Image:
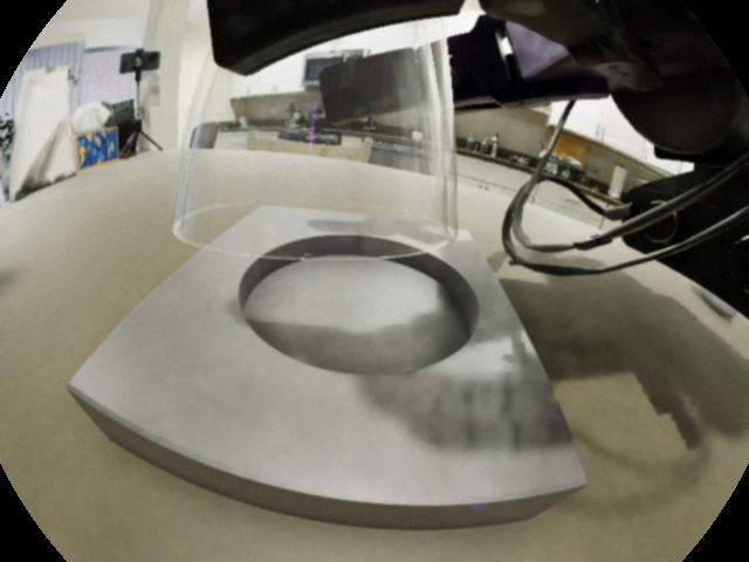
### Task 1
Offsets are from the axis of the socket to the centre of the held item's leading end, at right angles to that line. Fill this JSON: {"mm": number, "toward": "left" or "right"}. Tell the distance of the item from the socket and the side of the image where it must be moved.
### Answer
{"mm": 15.1, "toward": "right"}
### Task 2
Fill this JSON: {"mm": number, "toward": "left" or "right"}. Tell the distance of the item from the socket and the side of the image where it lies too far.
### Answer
{"mm": 15.1, "toward": "left"}
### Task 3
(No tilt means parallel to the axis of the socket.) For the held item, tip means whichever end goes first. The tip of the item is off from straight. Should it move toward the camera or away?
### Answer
away
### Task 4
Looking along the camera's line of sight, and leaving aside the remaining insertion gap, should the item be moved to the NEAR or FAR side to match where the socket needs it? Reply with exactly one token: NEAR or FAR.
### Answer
FAR
